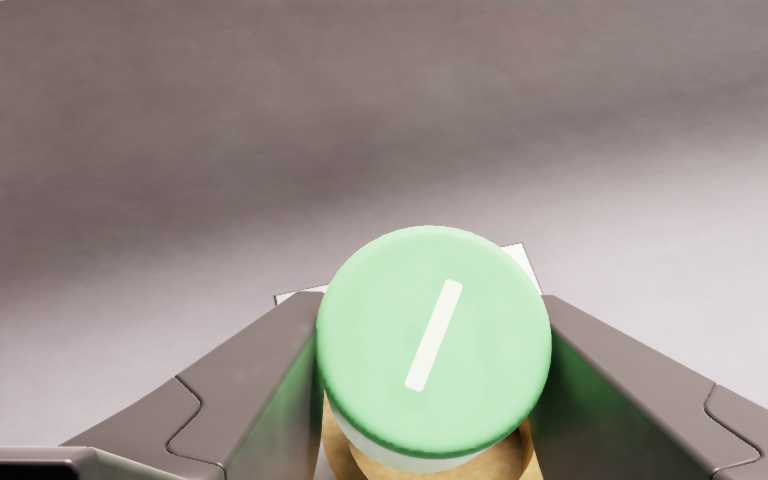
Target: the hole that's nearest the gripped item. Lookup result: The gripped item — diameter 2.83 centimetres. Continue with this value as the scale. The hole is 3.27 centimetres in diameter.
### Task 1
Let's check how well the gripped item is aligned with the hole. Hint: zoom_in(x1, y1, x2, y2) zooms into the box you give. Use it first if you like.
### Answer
zoom_in(140, 20, 600, 480)
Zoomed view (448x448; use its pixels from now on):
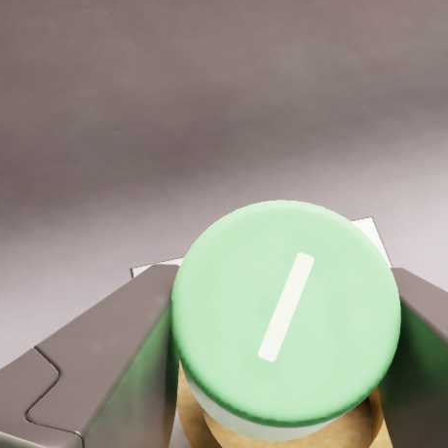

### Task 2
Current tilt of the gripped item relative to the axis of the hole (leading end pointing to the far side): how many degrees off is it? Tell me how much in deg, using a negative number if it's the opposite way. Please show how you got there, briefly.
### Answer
If it were straight, the gripped item would be seen about 23° from end-on
It's seen about 11° from end-on
Its rear end leans 23 - 11 = 12° to the near side, so its leading end points to the far side
=> 12

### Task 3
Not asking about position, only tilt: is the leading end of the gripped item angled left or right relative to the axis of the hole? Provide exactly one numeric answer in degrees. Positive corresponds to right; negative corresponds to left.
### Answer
-3

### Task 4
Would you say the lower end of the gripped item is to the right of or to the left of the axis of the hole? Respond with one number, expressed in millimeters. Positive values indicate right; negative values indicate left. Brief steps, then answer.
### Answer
Leading end at (272, 347), hole at (293, 383)
Gap along the axis ≈ 15.4 mm
Pushed straight in, it lands at (268, 381)
Its miss has a component of 24.8 px left
Scale that way ≈ 5.81 px/mm
Offset = 24.8 / 5.81 = 4.3 mm
=> -4.3

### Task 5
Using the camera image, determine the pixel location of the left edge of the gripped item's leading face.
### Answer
(182, 331)

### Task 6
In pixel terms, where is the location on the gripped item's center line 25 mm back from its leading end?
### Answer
(284, 312)

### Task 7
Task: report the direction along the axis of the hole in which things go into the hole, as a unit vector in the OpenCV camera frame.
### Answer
[-0.01, 0.54, 0.84]

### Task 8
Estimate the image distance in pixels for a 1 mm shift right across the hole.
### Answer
5.8

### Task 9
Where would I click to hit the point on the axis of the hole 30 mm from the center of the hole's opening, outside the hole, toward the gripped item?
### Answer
(307, 308)

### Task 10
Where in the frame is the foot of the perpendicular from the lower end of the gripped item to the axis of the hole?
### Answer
(299, 348)

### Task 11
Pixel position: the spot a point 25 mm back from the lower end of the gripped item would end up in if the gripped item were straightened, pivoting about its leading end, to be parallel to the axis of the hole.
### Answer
(280, 271)
